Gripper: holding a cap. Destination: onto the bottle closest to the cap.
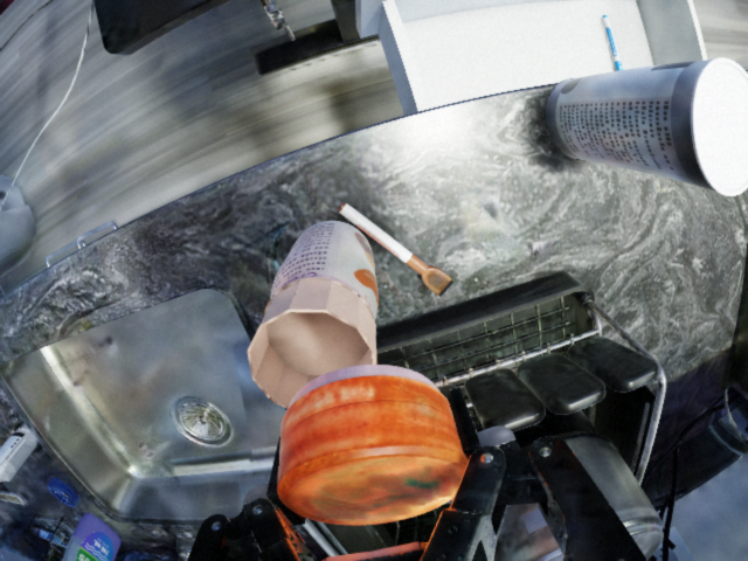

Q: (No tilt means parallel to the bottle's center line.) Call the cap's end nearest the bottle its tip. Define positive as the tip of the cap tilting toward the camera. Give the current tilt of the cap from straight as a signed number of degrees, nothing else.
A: 13

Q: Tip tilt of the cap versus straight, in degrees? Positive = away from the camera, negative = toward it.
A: -13°

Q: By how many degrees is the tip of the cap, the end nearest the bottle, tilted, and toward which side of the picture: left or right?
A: 7° to the left

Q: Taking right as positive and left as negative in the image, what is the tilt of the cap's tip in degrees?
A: -7°

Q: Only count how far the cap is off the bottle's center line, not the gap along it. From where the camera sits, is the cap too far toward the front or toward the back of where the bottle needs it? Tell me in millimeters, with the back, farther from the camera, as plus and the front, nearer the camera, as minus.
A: +2 mm

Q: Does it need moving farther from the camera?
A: No.
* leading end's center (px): (365, 415)
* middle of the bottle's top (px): (311, 367)
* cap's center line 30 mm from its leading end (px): (373, 478)
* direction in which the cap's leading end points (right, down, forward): [-0.12, -0.58, 0.81]
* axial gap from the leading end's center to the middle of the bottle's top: 30 mm
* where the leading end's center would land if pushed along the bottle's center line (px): (364, 375)
